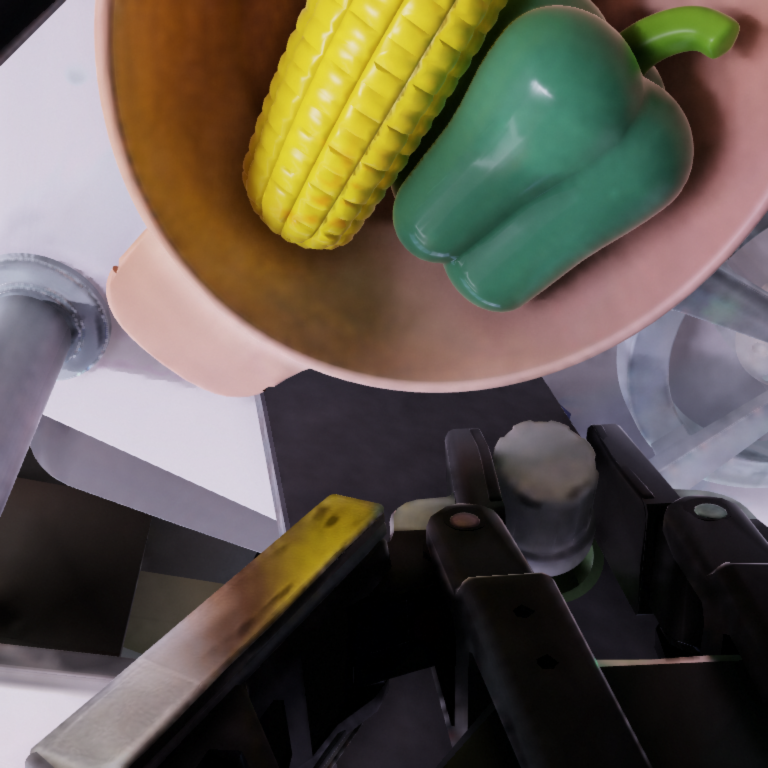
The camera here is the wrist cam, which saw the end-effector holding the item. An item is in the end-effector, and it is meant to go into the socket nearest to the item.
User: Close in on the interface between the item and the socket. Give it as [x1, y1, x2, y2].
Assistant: [410, 390, 670, 650]
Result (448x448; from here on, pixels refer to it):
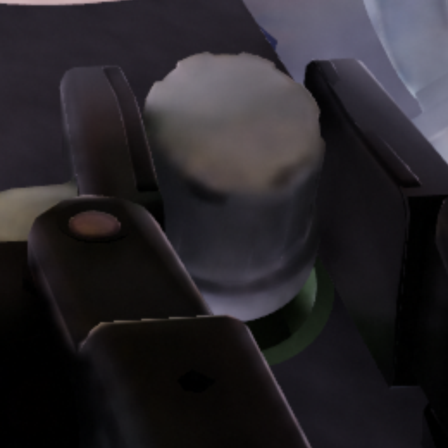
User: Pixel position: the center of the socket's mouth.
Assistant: [204, 263]
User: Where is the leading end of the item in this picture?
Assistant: [213, 228]
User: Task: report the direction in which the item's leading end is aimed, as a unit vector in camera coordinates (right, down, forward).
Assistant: [0.05, 0.61, 0.79]
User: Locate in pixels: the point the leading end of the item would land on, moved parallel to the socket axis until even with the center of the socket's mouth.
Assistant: [205, 263]
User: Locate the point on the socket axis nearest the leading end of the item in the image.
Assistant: [212, 228]
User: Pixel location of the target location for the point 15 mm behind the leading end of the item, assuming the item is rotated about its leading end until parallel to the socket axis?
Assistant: [232, 140]
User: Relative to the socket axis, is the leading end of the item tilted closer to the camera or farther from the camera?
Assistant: Farther
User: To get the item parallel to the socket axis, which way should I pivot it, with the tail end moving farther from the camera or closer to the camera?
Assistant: Farther
